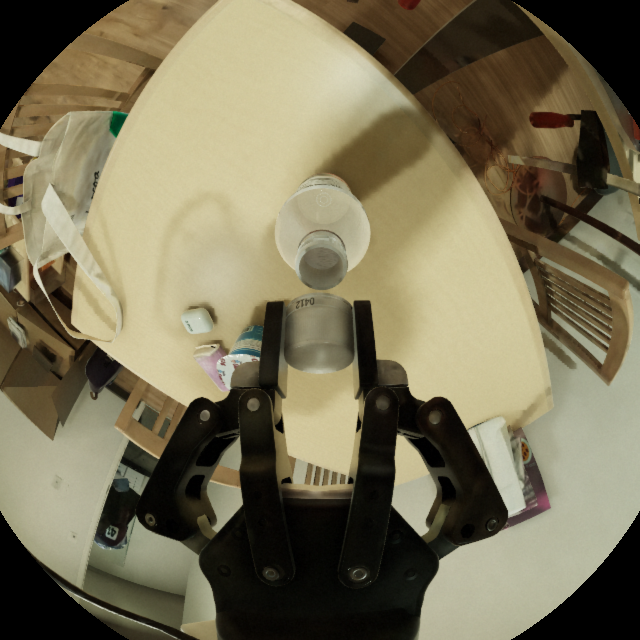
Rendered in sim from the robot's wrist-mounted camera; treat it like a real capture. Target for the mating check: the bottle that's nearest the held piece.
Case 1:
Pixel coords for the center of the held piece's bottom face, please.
(319, 314)
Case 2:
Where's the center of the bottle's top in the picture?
(321, 268)
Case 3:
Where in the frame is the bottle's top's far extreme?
(320, 290)
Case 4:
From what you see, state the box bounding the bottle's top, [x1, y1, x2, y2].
[295, 244, 346, 290]
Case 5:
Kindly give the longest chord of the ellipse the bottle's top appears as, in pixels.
51 px
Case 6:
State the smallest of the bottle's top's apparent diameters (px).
46 px
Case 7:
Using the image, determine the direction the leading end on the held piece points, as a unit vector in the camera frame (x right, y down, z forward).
[0.00, -0.82, 0.57]
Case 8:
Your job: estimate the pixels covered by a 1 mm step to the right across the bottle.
2.1
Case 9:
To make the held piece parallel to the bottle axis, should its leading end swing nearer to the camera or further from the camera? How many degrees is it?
Further, 18°
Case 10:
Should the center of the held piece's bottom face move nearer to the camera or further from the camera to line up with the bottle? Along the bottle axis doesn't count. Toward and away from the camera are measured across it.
Nearer
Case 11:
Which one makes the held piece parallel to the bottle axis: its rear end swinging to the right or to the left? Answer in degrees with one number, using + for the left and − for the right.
1
